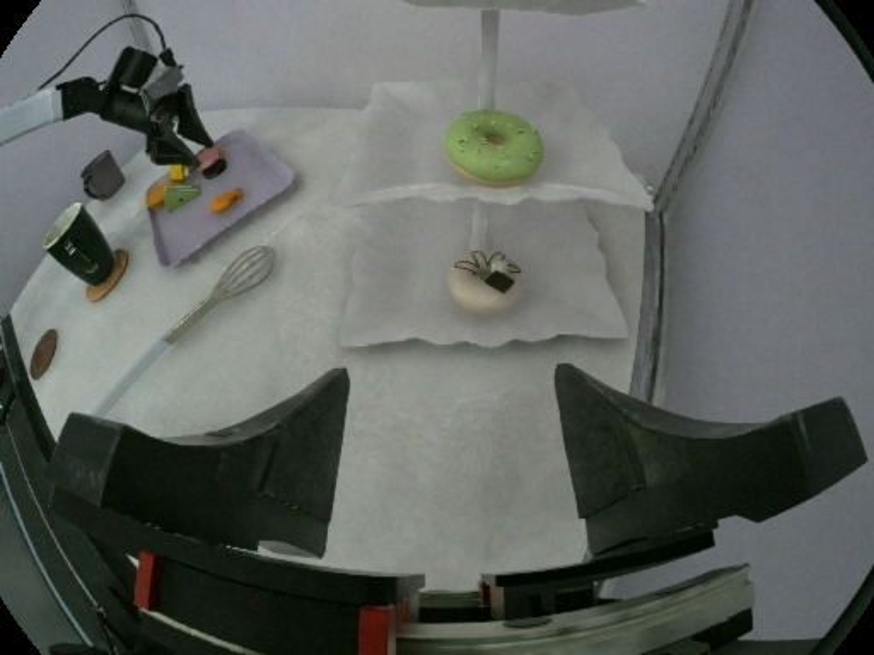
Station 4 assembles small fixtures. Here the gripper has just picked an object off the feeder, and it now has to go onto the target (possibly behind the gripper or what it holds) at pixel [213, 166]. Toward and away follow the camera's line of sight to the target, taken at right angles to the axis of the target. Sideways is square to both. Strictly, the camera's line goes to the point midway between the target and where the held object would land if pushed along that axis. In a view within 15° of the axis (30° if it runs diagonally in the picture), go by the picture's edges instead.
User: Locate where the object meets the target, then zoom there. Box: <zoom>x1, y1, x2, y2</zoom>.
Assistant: <zoom>140, 90, 320, 270</zoom>
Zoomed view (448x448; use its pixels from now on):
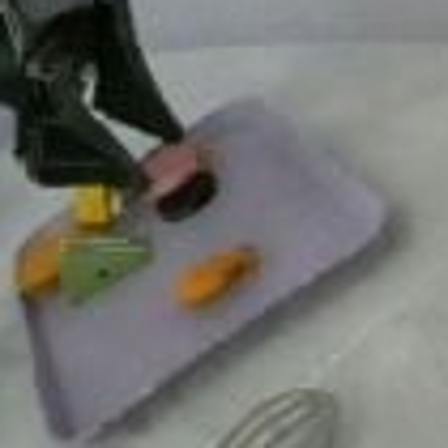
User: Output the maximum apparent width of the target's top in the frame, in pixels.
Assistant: 68 px
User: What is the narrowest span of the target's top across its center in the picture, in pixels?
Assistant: 24 px
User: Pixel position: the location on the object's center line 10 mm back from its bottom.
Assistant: [162, 166]
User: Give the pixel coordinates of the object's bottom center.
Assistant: [169, 176]
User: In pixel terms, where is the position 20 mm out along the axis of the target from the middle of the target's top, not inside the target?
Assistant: [172, 166]
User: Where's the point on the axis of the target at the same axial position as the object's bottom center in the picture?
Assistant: [175, 173]
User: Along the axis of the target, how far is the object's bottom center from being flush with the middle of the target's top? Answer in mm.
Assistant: Unclear at this size: probably 0 to 36 mm. A closer look would settle it.
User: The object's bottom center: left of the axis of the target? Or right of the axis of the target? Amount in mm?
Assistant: Unclear from this view: somewhere between 9.0 mm left and 3.0 mm right. I'd look again from closer, or from another side.
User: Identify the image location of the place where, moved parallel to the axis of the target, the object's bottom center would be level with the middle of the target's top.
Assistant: [177, 192]
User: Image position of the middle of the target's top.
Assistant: [183, 189]
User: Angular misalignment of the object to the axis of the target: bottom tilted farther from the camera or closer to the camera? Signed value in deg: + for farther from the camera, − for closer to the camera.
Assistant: 5
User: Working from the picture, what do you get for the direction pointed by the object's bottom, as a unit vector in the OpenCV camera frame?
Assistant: [0.05, 0.39, 0.92]
